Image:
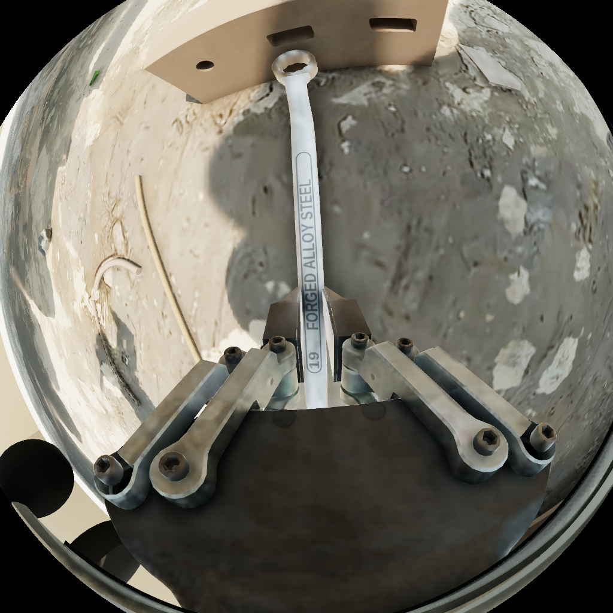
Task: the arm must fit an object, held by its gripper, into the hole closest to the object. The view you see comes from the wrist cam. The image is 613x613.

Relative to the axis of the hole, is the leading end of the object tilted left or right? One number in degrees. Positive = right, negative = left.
1

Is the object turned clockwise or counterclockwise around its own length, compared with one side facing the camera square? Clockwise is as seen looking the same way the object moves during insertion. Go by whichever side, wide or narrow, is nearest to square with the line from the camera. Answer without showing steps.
Counterclockwise

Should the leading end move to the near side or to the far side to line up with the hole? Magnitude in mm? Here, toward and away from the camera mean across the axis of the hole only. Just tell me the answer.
14.0 mm to the near side

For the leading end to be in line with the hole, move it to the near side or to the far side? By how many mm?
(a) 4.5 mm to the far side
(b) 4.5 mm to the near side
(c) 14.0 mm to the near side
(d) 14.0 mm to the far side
c

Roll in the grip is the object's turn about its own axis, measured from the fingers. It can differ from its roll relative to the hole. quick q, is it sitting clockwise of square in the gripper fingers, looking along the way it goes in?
no

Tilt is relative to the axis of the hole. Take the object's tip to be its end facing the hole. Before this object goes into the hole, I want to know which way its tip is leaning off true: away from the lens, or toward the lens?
Away from the lens

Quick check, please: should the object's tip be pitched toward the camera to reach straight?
Yes

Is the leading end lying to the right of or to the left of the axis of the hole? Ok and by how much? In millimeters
1.3 mm right

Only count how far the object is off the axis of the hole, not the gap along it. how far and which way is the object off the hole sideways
1.3 mm right

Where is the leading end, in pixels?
(294, 55)

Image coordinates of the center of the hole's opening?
(290, 36)

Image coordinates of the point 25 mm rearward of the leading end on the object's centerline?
(295, 80)

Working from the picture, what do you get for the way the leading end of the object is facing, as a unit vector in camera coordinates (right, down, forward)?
[-0.05, -0.98, -0.17]

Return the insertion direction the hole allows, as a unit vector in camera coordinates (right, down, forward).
[-0.06, -0.97, -0.24]

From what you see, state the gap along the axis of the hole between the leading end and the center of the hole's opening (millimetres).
5.1

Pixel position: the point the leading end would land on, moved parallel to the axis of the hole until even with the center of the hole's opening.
(294, 50)
